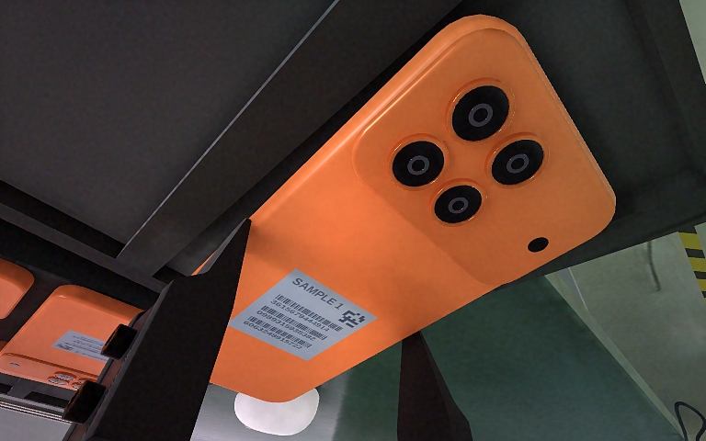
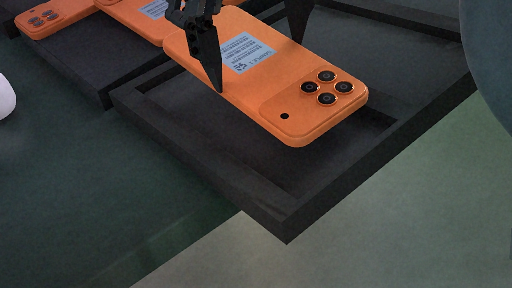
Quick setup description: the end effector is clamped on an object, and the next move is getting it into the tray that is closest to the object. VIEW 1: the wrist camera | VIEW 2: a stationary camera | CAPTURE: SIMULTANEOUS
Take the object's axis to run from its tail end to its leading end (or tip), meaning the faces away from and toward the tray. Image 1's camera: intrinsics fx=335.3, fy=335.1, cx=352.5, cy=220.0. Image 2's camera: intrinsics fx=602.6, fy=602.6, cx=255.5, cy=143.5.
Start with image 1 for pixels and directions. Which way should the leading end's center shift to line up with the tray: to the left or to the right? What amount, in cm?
right, 0.53 cm
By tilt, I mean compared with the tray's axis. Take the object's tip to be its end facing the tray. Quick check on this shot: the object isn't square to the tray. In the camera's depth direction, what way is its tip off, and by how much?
Away from the camera, 9°
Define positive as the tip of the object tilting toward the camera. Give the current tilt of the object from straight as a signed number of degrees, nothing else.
-9
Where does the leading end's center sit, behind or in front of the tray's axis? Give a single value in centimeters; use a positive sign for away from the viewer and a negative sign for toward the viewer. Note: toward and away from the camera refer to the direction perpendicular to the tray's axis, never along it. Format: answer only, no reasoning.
-1.09
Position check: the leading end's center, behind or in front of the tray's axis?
in front
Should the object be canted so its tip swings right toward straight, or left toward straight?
Right
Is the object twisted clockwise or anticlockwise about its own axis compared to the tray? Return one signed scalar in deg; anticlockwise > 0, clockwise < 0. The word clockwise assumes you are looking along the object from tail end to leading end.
+1
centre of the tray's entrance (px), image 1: (357, 241)
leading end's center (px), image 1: (339, 274)
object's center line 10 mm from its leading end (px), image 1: (340, 296)
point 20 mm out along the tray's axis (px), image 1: (353, 280)
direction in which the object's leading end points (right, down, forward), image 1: [-0.05, -0.62, 0.78]
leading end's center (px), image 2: (259, 72)
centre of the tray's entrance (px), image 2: (251, 104)
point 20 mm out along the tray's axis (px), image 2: (246, 83)
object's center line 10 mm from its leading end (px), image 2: (258, 62)
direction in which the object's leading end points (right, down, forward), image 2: [0.07, 0.69, 0.72]
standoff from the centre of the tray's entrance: 2.51 cm
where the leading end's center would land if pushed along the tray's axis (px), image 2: (265, 99)
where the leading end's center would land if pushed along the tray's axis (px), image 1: (347, 223)
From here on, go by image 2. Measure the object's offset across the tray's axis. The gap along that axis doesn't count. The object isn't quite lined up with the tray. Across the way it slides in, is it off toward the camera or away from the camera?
away
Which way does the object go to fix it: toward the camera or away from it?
Toward the camera, 1.9 mm.
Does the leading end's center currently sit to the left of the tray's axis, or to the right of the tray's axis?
right
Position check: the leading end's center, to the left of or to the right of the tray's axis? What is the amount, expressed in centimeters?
right, 1.19 cm
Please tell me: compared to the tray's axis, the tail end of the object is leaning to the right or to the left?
right
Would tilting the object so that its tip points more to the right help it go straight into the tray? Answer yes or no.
yes
